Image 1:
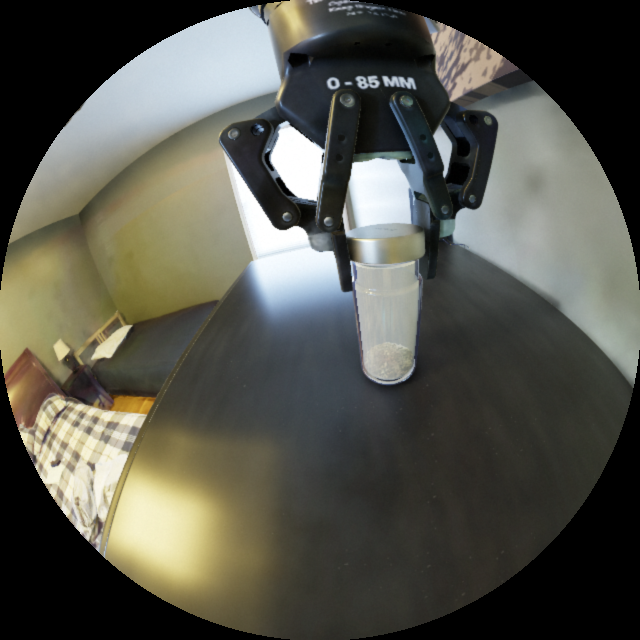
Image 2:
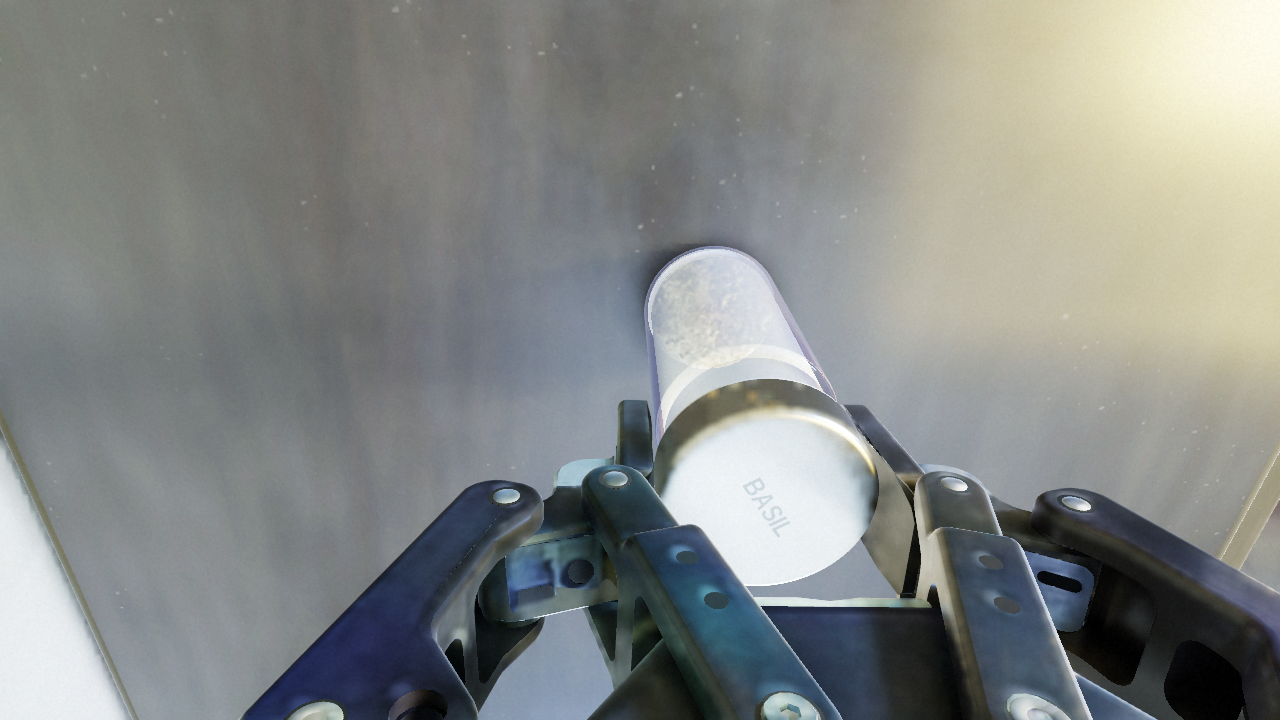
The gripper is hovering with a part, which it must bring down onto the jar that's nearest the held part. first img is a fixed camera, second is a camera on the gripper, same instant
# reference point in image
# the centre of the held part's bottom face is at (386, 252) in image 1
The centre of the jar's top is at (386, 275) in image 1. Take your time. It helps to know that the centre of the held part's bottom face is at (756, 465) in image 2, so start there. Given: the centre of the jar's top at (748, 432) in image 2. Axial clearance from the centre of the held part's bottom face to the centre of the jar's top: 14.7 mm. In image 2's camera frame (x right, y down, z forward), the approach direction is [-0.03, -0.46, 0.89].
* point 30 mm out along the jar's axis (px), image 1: (381, 226)
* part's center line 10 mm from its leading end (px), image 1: (384, 235)
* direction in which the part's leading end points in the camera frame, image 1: [0.20, 0.83, 0.52]
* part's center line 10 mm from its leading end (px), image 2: (765, 495)
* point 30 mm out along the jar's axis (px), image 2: (773, 515)
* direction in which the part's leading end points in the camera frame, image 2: [-0.04, -0.47, 0.88]
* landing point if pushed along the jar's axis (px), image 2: (745, 428)
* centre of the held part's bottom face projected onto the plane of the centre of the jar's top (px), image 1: (388, 276)
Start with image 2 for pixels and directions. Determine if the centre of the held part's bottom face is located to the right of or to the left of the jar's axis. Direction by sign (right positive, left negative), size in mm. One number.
0
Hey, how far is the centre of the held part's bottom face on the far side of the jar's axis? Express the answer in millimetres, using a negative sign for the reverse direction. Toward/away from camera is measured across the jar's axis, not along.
-1
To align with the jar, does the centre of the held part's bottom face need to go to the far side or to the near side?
far side
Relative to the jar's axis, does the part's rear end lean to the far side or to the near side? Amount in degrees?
far side, 1°
